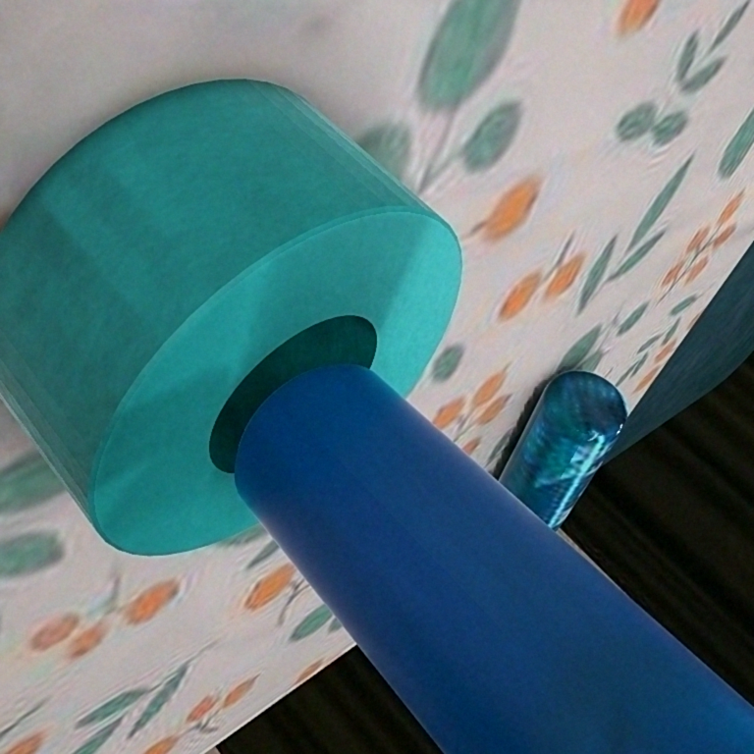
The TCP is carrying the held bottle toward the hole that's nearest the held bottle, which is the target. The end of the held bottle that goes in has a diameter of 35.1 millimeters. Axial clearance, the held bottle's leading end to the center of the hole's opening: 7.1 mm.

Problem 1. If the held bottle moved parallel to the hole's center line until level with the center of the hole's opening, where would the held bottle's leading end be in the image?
(286, 410)
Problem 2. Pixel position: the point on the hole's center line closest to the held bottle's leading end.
(319, 422)
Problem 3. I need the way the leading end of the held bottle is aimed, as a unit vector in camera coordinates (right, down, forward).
[-0.58, -0.52, 0.63]
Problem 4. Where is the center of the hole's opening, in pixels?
(296, 397)
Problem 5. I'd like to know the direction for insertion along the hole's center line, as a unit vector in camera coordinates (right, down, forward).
[-0.64, -0.65, 0.40]
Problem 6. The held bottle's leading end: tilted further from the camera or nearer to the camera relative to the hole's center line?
Further
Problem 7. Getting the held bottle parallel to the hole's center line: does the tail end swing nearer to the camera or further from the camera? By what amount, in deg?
Further, 16°
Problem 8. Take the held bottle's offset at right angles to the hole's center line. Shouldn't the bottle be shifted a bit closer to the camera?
Yes
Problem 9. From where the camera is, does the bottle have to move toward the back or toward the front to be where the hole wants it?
front
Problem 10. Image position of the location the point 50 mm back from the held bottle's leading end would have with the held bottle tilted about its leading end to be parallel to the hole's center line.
(488, 634)
